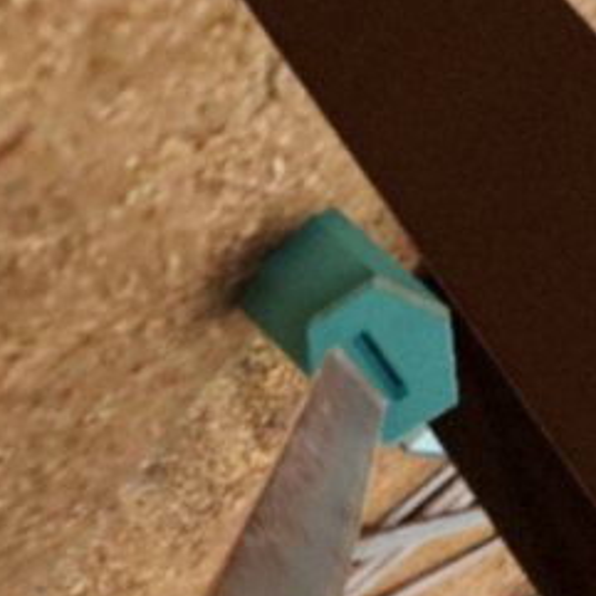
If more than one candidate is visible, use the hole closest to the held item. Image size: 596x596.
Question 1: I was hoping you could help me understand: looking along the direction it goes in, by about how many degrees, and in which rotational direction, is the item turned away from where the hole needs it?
7° counterclockwise

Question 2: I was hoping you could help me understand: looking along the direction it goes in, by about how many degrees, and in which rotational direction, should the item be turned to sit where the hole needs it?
7° clockwise

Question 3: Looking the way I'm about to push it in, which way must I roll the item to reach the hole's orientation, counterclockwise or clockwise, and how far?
Clockwise, 7°.

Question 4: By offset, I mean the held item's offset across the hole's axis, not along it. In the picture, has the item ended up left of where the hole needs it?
Yes

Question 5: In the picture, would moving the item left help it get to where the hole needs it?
No

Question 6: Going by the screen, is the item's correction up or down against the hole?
The correction is down on the screen.

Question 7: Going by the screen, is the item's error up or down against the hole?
The error is up on the screen.

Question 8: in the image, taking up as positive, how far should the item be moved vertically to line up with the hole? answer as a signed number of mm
-3.0 mm
